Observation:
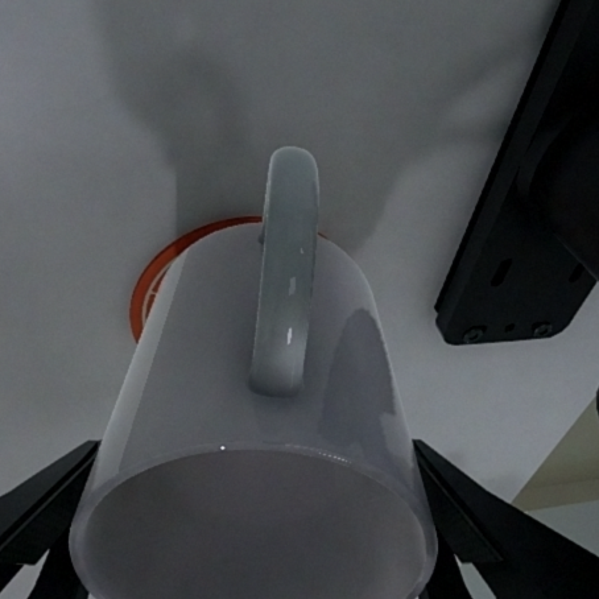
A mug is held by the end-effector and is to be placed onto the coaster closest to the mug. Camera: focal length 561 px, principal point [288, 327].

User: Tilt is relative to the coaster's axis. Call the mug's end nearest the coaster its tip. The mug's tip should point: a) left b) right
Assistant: a
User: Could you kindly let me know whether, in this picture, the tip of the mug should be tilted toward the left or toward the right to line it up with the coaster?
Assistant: The tip should be tilted toward the left.
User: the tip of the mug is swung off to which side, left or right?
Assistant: right
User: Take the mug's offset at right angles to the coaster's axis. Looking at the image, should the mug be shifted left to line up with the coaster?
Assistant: Yes
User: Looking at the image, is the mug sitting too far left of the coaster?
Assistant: No
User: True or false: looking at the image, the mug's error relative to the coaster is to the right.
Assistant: True
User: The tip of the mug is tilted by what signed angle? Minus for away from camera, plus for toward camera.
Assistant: -11°
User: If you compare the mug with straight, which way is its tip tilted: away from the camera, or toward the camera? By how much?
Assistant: Away from the camera, 11 degrees
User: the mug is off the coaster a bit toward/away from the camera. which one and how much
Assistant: toward, 29.1 mm
